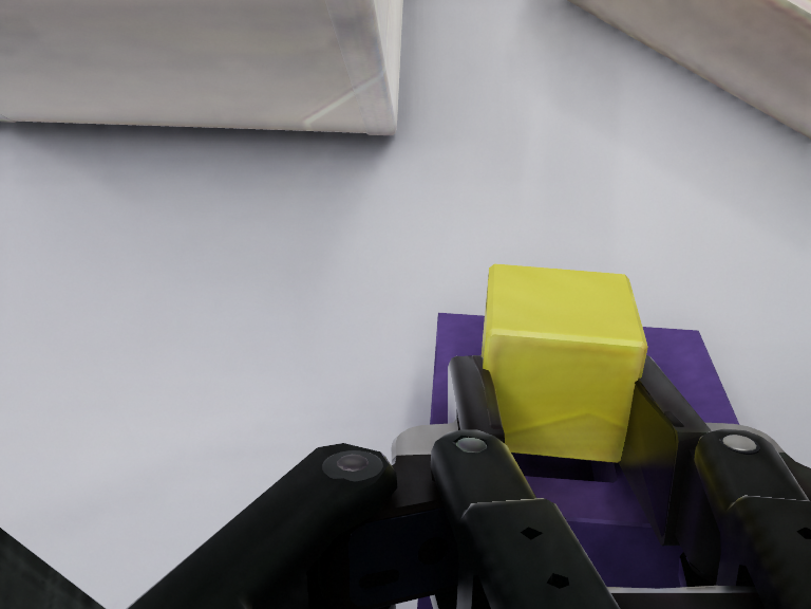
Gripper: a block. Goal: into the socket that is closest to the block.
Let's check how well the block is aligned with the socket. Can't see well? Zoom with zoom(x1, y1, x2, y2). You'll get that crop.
zoom(390, 240, 670, 520)
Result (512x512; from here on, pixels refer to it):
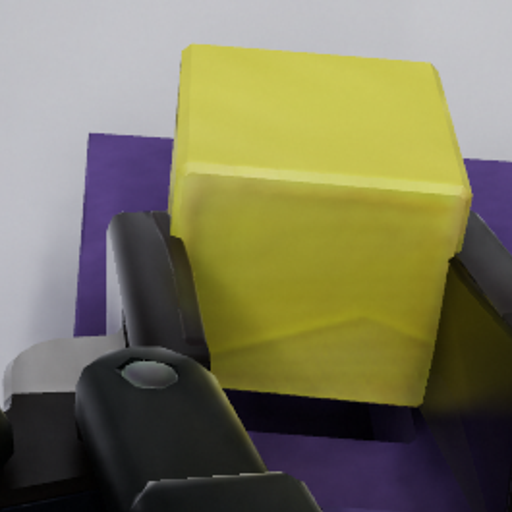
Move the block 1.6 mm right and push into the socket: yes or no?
No. That move goes the wrong way. Twist the block 2.2 deg counterclockwise, as seen from its tail end. Move the block 1.6 mm left. Then slide it straight in.
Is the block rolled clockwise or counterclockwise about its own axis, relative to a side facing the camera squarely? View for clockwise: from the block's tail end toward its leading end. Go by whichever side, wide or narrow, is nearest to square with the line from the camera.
counterclockwise
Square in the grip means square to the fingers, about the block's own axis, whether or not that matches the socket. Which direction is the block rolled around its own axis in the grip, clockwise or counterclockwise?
clockwise
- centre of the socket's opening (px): (268, 349)
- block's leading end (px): (286, 322)
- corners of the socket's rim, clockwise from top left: (139, 266), (383, 284), (418, 444), (137, 422)
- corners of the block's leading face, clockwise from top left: (164, 244), (400, 266), (427, 413), (156, 386)
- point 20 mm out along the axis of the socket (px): (289, 216)
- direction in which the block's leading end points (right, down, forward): [-0.03, 0.86, 0.51]
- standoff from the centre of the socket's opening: 4.6 mm
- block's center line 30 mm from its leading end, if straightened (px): (320, 111)
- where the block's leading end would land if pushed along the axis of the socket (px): (281, 351)
